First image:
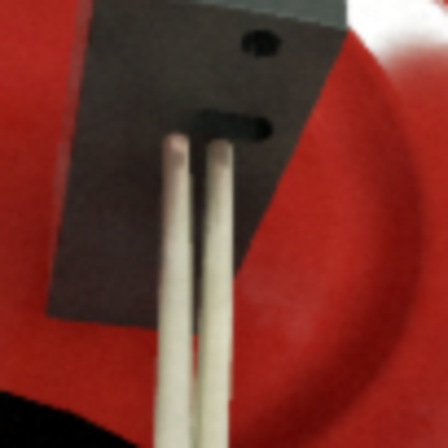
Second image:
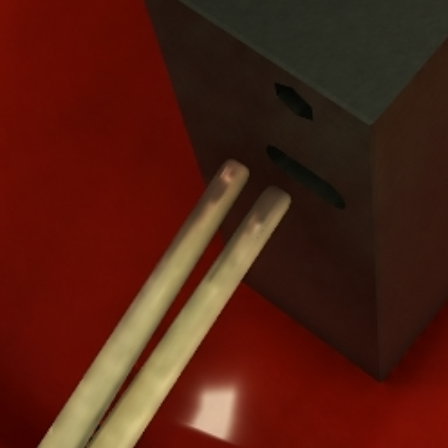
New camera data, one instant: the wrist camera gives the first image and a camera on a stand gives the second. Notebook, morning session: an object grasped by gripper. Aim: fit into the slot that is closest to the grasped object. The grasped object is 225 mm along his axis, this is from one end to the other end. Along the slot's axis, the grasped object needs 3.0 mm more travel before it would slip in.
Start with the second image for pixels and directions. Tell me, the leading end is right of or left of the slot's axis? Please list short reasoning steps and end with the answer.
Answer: Leading end at [261, 176], slot at [305, 177]
Gap along the axis ≈ 3.0 mm
Pushed straight in, it lands at [275, 160]
Its miss has a component of 33.6 px left
Scale that way ≈ 7.71 px/mm
Offset = 33.6 / 7.71 = 4.4 mm
Answer: left

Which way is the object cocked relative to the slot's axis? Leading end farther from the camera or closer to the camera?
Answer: closer

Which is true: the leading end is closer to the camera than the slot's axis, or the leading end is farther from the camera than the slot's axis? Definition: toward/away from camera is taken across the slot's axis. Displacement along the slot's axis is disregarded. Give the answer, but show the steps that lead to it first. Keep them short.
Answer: The second image: leading end at [261, 176], slot at [305, 177]
The first image: leading end at [197, 138], slot at [231, 125]
Let g be the gap along the axis, d the offset away from the second image's camera, and s the offset to the right in the second image
s ≈ -4.4 mm
In the second image it looks 3.7 mm out along the axis: 0.95 g + 0.31 d = 3.7
In the first image it looks -5.2 mm across the axis (right is positive): -0.58 d + 0.81 s = -5.2
Solving: g = 3.0 mm, d = 2.8 mm
Answer: farther

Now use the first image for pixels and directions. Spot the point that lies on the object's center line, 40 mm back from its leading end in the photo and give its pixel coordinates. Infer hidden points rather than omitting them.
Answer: [193, 384]

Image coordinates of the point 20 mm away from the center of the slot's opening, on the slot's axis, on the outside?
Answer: [236, 224]

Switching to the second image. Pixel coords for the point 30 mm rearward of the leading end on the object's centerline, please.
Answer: [136, 369]

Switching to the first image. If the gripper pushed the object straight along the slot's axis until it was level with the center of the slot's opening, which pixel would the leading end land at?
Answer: [197, 125]

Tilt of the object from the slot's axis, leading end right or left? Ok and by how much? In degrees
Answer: right, 2°

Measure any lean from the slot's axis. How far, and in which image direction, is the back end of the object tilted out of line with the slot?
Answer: 2° to the left

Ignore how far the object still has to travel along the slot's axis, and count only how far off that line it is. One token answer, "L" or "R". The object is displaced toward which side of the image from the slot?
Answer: L

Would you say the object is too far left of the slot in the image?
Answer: Yes
